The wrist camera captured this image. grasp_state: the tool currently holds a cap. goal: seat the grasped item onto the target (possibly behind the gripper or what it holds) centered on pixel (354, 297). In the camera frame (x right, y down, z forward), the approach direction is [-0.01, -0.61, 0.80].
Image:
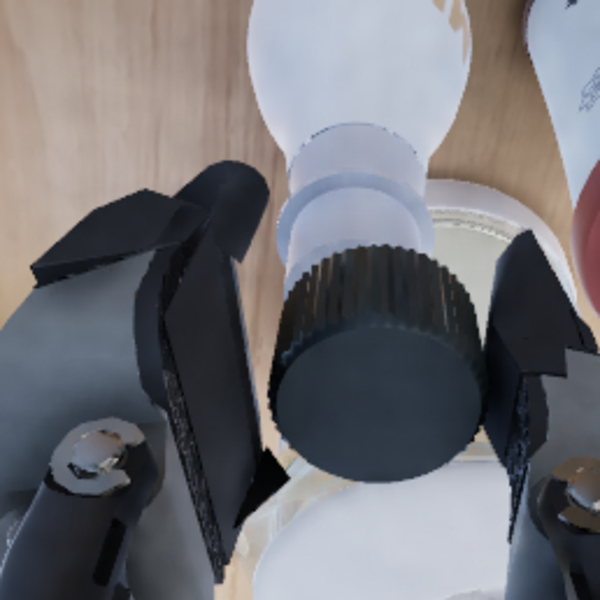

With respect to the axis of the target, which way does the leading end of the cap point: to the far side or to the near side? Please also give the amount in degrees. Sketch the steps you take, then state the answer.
If it were straight, the cap would be seen about 41° from end-on
It's seen about 36° from end-on
Its tail end leans 41 - 36 = 5° to the near side, so its leading end points to the far side
=> 5° to the far side

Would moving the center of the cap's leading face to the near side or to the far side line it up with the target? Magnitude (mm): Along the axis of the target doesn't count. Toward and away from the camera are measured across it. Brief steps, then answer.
Leading end at (378, 328), target at (354, 297)
Gap along the axis ≈ 17.8 mm
Pushed straight on, it lands at (377, 262)
Its miss has a component of 34.9 px to the near side
Scale that way ≈ 4.37 px/mm
Offset = 34.9 / 4.37 = 8.0 mm
=> 8.0 mm to the far side
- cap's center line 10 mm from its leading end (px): (378, 367)
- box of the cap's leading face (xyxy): [281, 243, 477, 403]
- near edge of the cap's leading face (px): (380, 243)
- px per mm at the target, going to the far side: 4.2
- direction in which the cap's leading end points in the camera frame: [0.00, -0.53, 0.85]
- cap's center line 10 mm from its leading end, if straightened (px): (379, 372)
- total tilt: 6°
